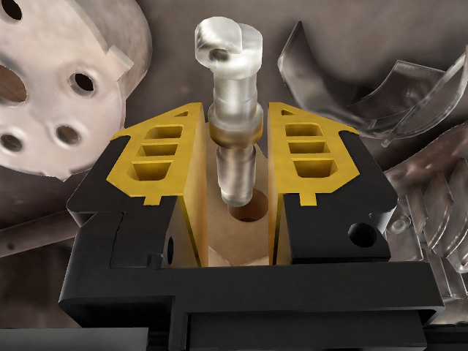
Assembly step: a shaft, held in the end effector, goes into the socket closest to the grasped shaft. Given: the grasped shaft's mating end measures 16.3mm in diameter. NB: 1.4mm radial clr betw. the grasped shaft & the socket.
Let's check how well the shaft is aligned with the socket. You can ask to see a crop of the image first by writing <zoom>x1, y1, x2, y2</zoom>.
<zoom>160, 70, 340, 250</zoom>
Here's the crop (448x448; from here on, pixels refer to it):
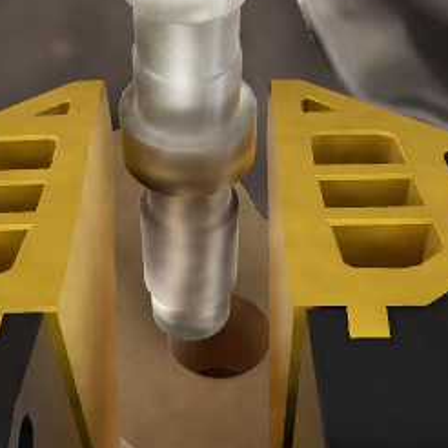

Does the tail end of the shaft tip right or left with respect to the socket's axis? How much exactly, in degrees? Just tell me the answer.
0°

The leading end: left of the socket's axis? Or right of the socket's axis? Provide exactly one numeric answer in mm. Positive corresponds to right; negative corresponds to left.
-5.1

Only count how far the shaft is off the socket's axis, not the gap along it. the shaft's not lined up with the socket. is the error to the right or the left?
to the left

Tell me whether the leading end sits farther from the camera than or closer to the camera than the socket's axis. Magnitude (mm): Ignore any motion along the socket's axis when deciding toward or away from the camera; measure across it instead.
Farther, 3.0 mm

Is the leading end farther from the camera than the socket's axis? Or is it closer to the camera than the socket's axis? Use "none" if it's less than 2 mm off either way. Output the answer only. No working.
Farther
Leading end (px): (191, 311)
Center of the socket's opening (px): (219, 334)
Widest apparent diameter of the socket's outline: 104 px
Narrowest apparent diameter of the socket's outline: 86 px
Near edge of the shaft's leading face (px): (190, 343)
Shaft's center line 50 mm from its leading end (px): (188, 104)
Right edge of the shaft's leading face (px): (229, 311)
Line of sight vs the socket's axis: 35°
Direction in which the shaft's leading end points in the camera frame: [0.01, 0.64, 0.77]
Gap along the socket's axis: 3.0 mm
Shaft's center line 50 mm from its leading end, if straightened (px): (187, 106)
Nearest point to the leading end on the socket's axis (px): (219, 324)
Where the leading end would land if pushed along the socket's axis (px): (191, 320)
